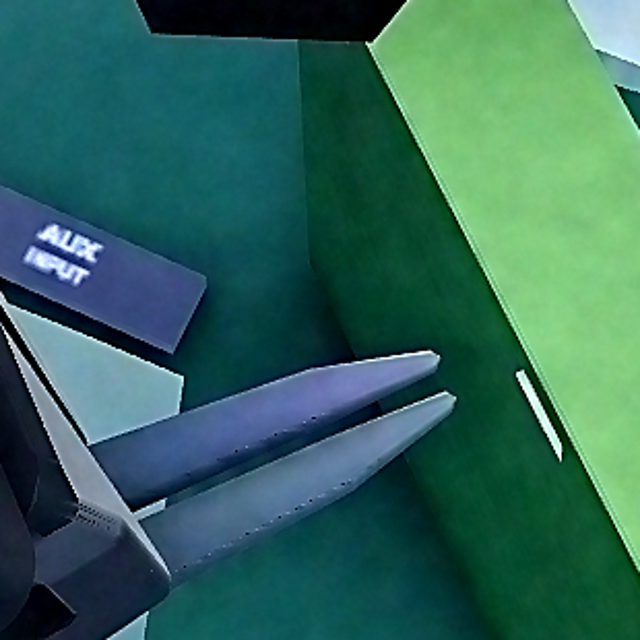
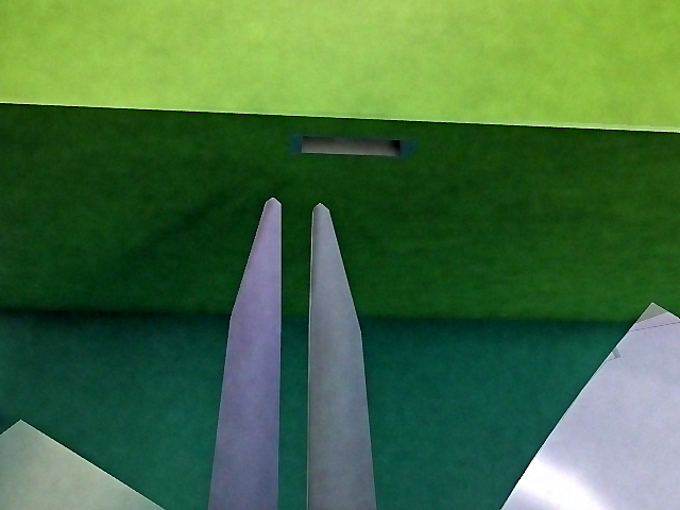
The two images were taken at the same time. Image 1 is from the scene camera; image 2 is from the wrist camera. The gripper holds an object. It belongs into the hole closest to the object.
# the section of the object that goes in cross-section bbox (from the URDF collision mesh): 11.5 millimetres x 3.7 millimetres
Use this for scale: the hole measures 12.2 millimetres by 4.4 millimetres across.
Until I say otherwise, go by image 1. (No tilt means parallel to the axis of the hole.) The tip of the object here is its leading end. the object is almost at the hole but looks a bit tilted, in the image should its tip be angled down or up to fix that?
its tip should be angled down.
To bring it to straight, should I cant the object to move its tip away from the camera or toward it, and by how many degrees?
Tip away from the camera, 3.4°
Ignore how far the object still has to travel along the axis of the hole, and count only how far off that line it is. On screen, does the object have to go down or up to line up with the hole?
Down
